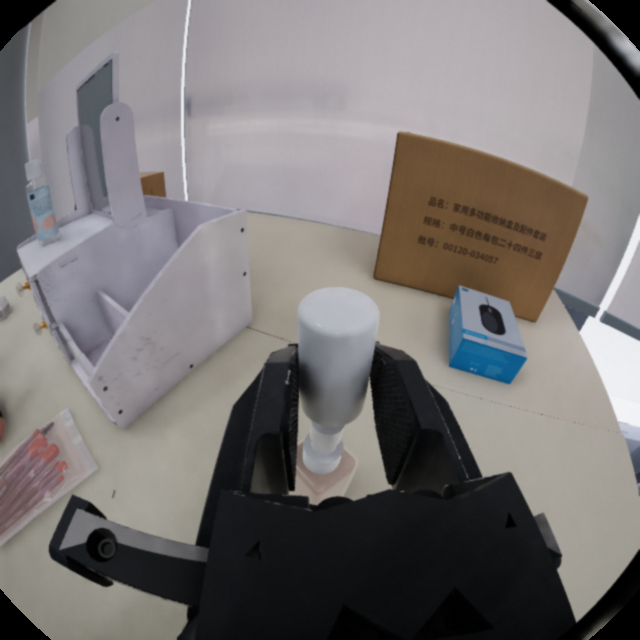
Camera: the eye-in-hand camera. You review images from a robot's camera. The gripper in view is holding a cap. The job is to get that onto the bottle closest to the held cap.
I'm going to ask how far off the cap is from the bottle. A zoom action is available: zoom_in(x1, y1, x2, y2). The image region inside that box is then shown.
zoom_in(220, 250, 450, 480)
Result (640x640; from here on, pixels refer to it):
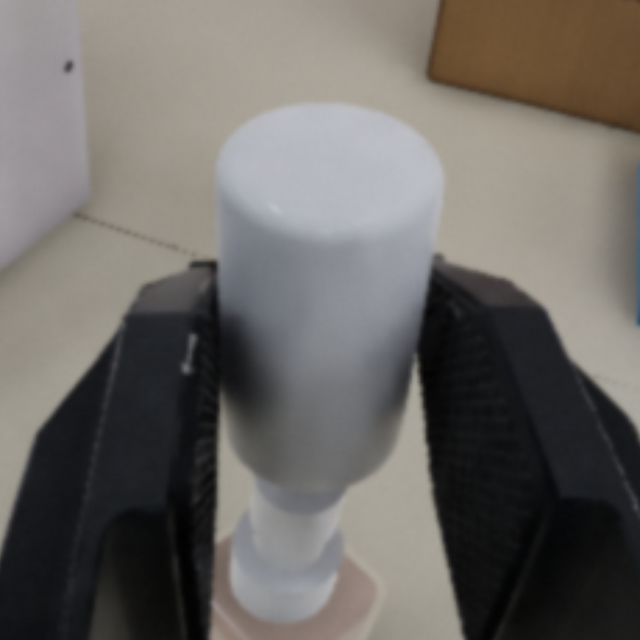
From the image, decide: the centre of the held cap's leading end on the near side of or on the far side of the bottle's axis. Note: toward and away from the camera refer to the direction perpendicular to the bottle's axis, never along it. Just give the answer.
near side
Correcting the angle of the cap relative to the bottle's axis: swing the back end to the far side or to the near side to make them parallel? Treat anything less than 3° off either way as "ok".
ok
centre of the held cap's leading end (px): (312, 418)
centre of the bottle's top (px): (302, 471)
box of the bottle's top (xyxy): [254, 433, 349, 512]
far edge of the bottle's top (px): (309, 434)
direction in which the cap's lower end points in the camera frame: [-0.02, 0.80, 0.59]
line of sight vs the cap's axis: 38°
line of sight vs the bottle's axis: 33°
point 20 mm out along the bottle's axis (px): (317, 390)
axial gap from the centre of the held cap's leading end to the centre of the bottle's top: 1.64 cm
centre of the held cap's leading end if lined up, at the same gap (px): (314, 406)
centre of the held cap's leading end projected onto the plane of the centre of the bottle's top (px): (300, 483)
